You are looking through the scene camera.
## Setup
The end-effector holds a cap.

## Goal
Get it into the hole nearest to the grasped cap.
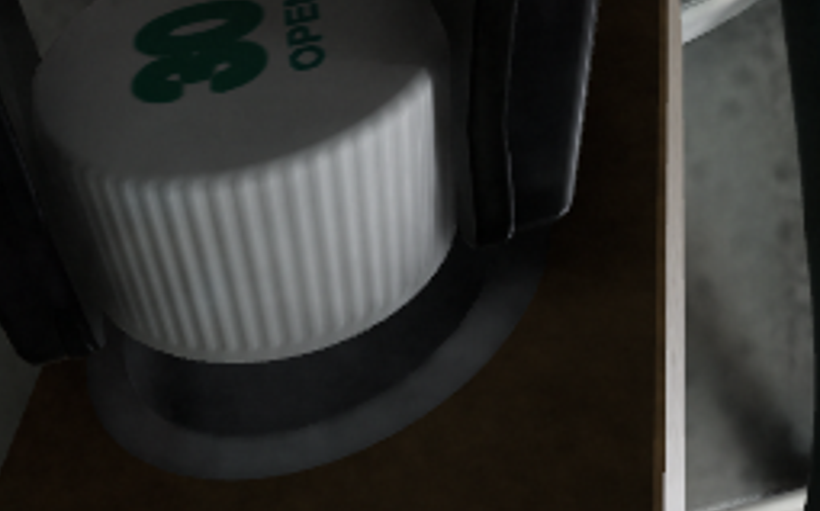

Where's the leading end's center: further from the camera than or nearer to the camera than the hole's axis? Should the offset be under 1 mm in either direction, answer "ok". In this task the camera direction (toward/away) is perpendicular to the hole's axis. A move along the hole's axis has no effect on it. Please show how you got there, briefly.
Leading end at [266, 226], hole at [295, 279]
Gap along the axis ≈ 4.6 mm
Pushed straight in, it lands at [286, 267]
Its miss has a component of 14.7 px further from the camera
Scale that way ≈ 7.46 px/mm
Offset = 14.7 / 7.46 = 2.0 mm
Final answer: further
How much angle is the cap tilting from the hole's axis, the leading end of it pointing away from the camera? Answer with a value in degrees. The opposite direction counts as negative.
4
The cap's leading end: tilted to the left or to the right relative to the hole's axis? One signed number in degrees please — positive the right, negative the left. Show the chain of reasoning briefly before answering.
Leading end at [266, 226]
10 mm back along its center line: [245, 117]
If it were straight, that would be at [215, 124]
The difference has a component of 30.1 px to the right
At about 14.04 px/mm, that's 30.1 / 14.04 = 2.1 mm
Its back end leans asin(2.1 / 10) = 12° that way, so its leading end points to the left
Final answer: -12
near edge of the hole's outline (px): [358, 406]
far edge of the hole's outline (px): [246, 182]
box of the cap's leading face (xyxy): [89, 113, 457, 364]
